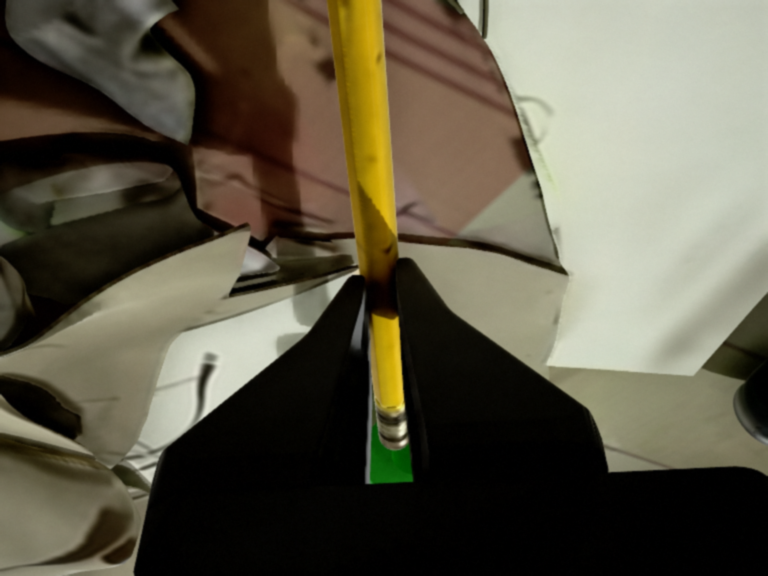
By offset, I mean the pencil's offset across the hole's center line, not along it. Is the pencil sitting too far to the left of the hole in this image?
Yes
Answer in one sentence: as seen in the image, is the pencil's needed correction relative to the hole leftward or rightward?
Its needed correction is rightward.
